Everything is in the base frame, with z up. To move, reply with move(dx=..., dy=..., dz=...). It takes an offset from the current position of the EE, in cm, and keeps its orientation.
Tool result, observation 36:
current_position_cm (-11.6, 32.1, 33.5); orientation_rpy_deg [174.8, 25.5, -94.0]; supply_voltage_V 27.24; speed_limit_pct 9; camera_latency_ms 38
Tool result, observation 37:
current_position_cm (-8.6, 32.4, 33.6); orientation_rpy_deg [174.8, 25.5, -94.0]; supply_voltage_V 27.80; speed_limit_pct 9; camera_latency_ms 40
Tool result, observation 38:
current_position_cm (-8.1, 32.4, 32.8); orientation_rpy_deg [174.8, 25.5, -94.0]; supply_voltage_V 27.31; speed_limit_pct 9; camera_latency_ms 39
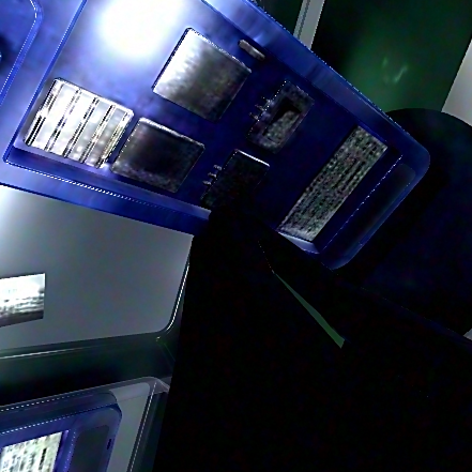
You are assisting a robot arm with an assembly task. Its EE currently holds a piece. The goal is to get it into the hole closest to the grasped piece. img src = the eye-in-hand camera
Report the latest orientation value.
[174.8, 25.5, -94.0]

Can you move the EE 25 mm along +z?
move(dx=0.0, dy=0.0, dz=2.5)
